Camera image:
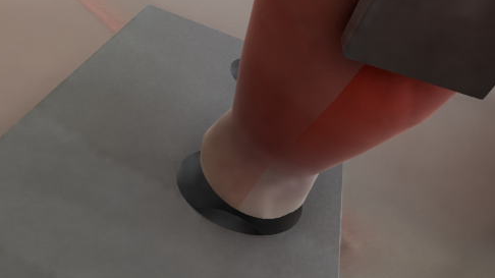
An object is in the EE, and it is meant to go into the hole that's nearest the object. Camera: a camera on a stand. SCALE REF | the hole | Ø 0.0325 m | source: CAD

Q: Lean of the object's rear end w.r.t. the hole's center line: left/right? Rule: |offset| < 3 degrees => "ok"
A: right

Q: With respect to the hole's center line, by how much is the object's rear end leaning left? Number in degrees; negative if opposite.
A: -12

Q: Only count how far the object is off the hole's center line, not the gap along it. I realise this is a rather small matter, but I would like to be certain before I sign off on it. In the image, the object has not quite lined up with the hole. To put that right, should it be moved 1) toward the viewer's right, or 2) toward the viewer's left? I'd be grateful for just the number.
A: 2

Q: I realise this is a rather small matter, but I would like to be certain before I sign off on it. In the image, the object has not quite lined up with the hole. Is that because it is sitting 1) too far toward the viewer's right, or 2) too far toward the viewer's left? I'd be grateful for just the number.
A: 1

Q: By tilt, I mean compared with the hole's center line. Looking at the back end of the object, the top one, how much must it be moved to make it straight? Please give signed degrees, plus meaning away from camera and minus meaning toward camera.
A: +8°

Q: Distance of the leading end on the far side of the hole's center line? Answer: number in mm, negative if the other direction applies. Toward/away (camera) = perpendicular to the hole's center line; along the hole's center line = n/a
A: -3.0

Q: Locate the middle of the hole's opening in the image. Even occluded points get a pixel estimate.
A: [241, 188]

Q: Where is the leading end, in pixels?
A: [250, 172]

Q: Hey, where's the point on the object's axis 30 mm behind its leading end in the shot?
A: [319, 83]

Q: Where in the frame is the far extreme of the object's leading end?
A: [264, 140]

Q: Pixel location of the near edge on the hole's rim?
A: [225, 228]

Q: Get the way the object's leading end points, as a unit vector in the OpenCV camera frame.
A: [-0.50, 0.64, 0.58]

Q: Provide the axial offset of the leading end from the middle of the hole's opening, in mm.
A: 7.4 mm

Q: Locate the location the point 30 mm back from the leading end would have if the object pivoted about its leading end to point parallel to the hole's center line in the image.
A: [294, 61]

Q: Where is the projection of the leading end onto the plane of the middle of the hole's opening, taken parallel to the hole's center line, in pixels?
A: [241, 196]

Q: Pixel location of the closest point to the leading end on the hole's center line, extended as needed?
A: [250, 165]
